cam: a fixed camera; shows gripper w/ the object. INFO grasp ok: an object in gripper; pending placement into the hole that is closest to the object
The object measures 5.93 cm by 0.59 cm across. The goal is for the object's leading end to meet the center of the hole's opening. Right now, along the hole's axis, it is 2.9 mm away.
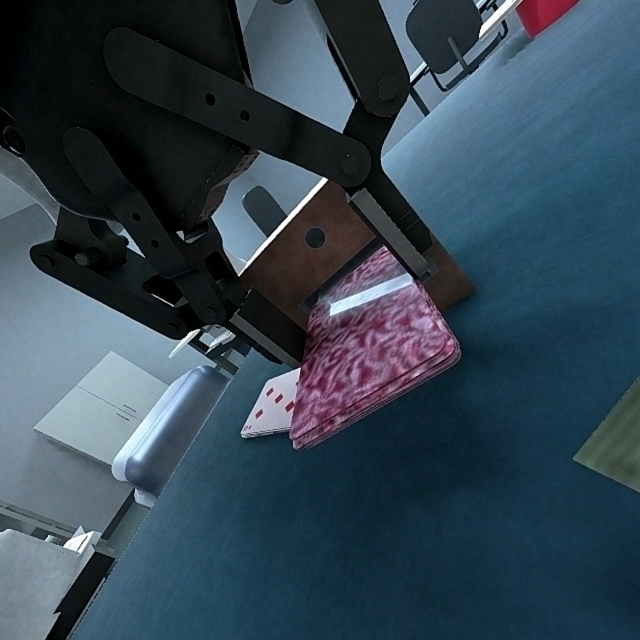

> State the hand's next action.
Shift the object 2.6 mm toward the camera. Then guide it straight in.

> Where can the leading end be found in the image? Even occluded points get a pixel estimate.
(351, 279)

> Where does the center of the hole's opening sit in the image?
(349, 272)

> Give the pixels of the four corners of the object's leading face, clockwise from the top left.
(311, 306), (389, 239), (397, 248), (319, 313)

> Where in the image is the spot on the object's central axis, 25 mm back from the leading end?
(354, 301)

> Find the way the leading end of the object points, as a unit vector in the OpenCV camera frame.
[0.05, -0.52, 0.85]

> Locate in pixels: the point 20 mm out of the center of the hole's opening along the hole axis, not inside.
(350, 288)

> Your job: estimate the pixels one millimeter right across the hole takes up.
1.9

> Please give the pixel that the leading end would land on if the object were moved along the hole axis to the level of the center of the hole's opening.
(351, 277)
